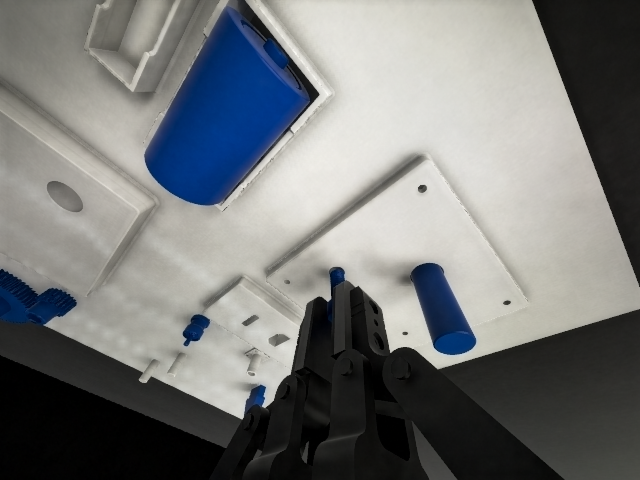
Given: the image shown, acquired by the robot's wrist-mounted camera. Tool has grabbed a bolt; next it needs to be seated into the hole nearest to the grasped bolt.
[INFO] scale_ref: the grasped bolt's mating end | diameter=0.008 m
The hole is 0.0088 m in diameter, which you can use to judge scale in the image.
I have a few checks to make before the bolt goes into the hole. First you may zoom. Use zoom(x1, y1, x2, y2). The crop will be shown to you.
zoom(290, 230, 390, 330)
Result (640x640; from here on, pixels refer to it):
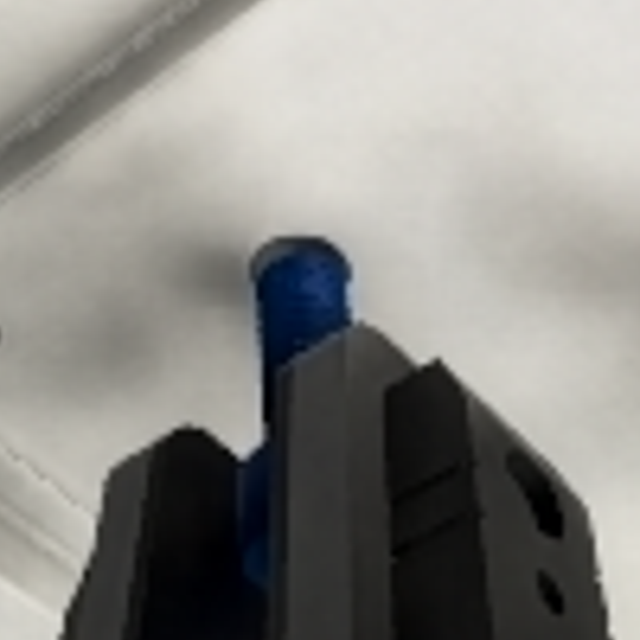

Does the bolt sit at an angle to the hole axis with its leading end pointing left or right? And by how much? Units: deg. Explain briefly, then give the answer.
Leading end at [301, 281]
10 mm back along its center line: [308, 370]
If it were straight, that would be at [295, 361]
The difference has a component of 13.6 px right
At about 11.94 px/mm, that's 13.6 / 11.94 = 1.1 mm
Its tail end leans asin(1.1 / 10) = 6° that way, so its leading end points left
Answer: 6° left

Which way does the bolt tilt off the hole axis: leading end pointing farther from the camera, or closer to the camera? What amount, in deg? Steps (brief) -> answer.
If it were straight, the bolt would be seen about 42° from end-on
It's seen about 48° from end-on
Its tail end leans 48 - 42 = 6° farther from the camera, so its leading end points closer to the camera
Answer: 6° closer
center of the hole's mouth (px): [299, 273]
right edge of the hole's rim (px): [349, 277]
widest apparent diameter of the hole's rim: 99 px
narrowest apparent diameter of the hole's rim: 74 px
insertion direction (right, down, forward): [0.10, -0.55, 0.83]
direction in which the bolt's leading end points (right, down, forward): [-0.01, -0.64, 0.77]
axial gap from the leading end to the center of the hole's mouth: 0.9 mm
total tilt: 9°
